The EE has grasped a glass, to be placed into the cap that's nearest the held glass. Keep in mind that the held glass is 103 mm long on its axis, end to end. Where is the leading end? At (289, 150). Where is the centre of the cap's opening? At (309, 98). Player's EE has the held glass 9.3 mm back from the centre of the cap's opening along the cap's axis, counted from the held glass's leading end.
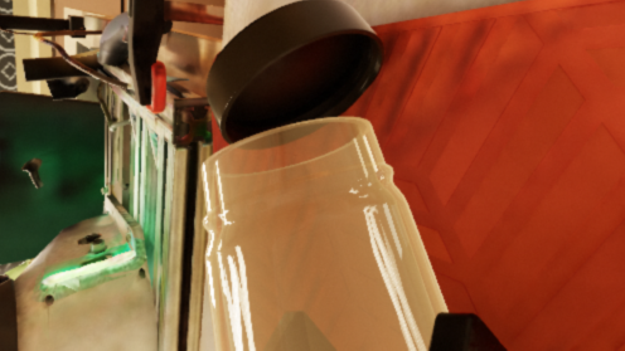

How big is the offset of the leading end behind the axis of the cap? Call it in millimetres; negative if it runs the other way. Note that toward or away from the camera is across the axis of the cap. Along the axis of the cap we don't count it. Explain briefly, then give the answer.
Leading end at (289, 150), cap at (309, 98)
Gap along the axis ≈ 9.3 mm
Pushed straight in, it lands at (274, 122)
Its miss has a component of 4.1 px away from the viewer
Scale that way ≈ 1.59 px/mm
Offset = 4.1 / 1.59 = 2.6 mm
Answer: 2.6
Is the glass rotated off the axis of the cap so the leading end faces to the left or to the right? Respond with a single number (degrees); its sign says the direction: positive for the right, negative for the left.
14
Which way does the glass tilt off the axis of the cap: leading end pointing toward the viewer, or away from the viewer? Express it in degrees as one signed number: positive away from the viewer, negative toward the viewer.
-5
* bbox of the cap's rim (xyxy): [226, 33, 381, 148]
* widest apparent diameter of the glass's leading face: 175 px
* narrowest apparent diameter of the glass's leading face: 42 px
